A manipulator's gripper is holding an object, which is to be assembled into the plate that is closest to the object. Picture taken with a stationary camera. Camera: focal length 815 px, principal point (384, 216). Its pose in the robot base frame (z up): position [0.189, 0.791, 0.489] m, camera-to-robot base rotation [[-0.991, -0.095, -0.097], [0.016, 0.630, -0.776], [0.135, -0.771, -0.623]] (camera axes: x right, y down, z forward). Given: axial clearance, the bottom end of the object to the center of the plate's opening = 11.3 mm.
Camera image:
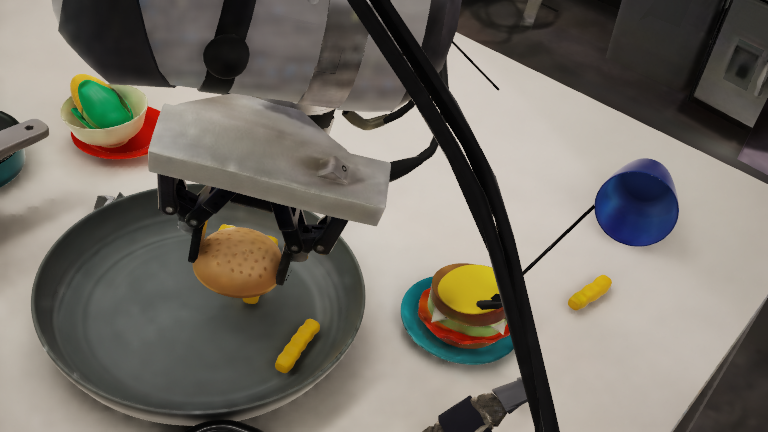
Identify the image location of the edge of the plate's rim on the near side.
(200, 411)
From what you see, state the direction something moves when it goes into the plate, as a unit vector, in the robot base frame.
[0.00, 0.00, -1.00]
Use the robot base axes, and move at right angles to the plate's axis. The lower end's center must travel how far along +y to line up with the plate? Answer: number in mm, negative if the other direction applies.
+7
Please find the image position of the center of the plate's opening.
(205, 281)
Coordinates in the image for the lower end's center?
(237, 267)
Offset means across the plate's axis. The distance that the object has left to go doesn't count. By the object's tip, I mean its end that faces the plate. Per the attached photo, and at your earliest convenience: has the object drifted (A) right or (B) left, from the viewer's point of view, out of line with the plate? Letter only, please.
A
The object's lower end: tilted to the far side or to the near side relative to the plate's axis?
far side
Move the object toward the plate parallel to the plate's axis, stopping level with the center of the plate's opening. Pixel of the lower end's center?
(237, 277)
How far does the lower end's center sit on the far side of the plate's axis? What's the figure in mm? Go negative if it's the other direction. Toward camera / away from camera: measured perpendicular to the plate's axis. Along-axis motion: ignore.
+4
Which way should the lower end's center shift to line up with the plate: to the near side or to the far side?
near side
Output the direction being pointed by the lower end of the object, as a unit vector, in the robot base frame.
[0.13, -0.02, -0.99]
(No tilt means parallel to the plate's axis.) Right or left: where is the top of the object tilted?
right
